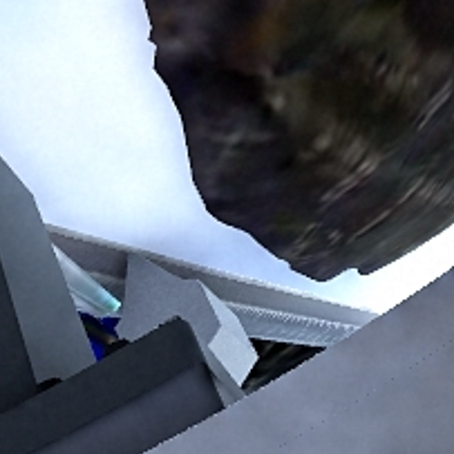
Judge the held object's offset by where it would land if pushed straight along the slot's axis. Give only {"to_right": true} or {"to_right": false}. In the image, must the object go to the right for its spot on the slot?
{"to_right": true}
